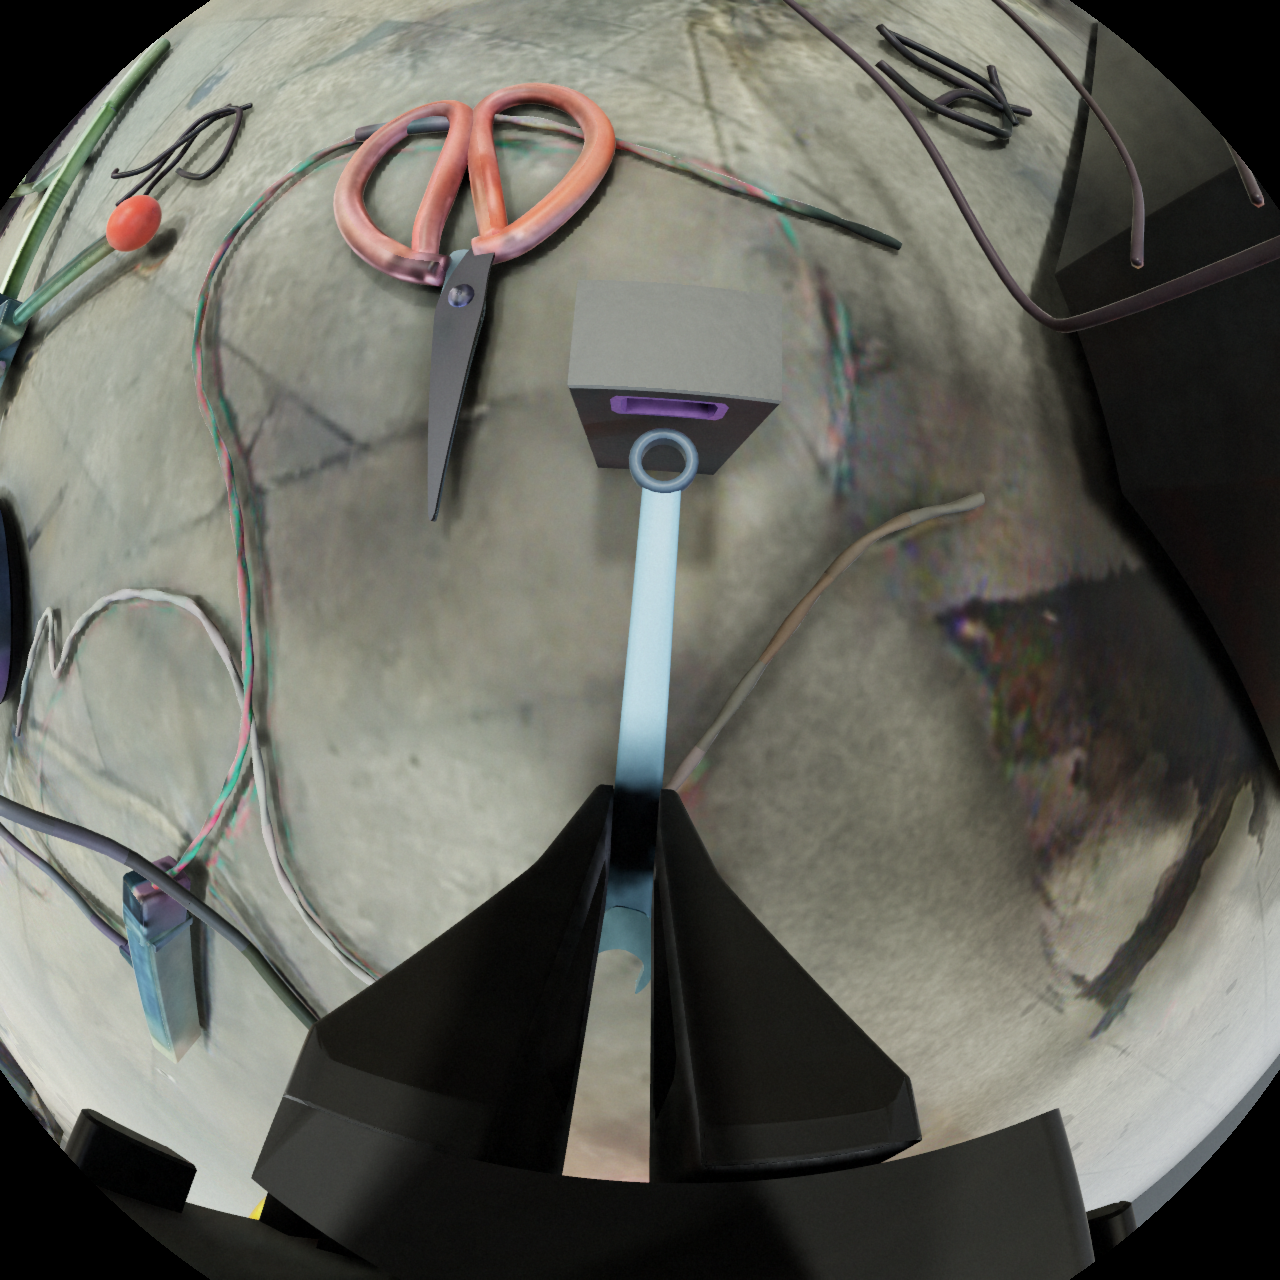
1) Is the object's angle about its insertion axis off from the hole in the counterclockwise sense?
Yes.

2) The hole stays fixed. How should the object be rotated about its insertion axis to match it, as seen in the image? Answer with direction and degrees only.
clockwise 3 degrees

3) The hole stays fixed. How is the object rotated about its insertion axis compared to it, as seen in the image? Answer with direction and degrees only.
counterclockwise 3 degrees

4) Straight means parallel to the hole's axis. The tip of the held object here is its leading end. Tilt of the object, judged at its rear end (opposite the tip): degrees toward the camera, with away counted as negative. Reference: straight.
6°

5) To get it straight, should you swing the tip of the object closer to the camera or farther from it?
closer

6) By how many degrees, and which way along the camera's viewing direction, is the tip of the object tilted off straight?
6° away from the camera

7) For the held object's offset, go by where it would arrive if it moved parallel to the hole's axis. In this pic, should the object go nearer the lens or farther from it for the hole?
Nearer
